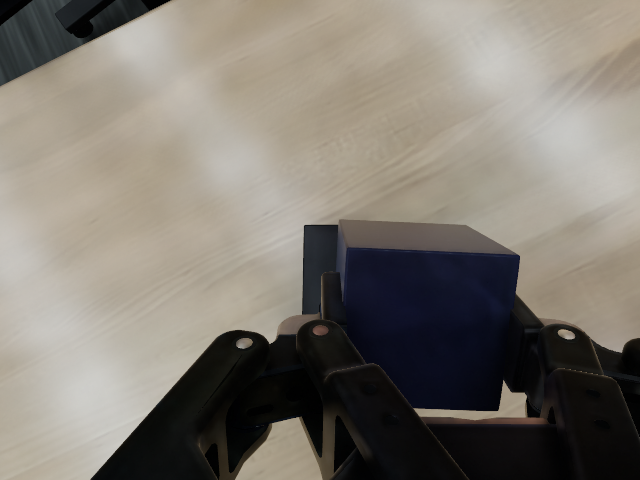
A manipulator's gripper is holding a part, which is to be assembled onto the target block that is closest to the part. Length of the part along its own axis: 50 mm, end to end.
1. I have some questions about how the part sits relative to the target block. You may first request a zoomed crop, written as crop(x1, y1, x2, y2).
crop(220, 90, 570, 440)
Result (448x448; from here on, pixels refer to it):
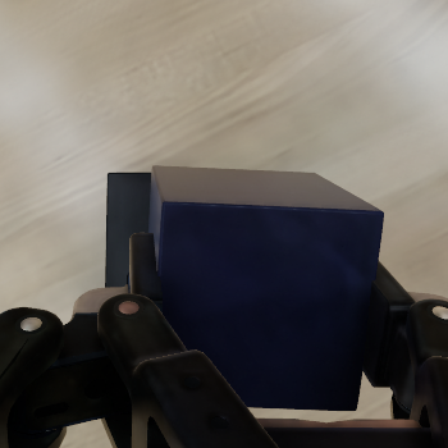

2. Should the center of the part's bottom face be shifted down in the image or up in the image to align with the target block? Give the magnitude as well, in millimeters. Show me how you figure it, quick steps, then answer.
Leading end at (227, 247), target block at (199, 265)
Gap along the axis ≈ 22.6 mm
Pushed straight on, it lands at (222, 247)
Its miss has a component of 18.5 px up in the image
Scale that way ≈ 2.9 px/mm
Offset = 18.5 / 2.9 = 6.4 mm
Final answer: down, 6.4 mm

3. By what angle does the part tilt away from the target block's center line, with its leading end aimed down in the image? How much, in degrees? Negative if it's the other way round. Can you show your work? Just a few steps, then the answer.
Leading end at (227, 247)
50 mm back along its center line: (263, 312)
If it were straight, that would be at (242, 246)
The difference has a component of 66.8 px down in the image
At about 4.43 px/mm, that's 66.8 / 4.43 = 15.1 mm
Its back end leans asin(15.1 / 50) = 18° that way, so its leading end points up in the image
Final answer: -18

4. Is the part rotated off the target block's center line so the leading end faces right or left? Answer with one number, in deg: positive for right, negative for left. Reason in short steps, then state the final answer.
Leading end at (227, 247)
50 mm back along its center line: (263, 312)
If it were straight, that would be at (242, 246)
The difference has a component of 20.4 px right
At about 4.46 px/mm, that's 20.4 / 4.46 = 4.6 mm
Its back end leans asin(4.6 / 50) = 5° that way, so its leading end points left
Final answer: -5

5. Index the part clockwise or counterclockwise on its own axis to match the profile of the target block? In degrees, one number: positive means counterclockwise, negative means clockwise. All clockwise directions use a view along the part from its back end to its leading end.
3

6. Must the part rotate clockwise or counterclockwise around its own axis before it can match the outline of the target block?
counterclockwise

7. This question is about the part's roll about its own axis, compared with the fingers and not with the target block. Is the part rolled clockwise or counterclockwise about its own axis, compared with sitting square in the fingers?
clockwise

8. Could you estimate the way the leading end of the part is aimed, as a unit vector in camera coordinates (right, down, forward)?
[0.00, -0.21, 0.98]

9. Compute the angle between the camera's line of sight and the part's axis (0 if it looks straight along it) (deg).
20°
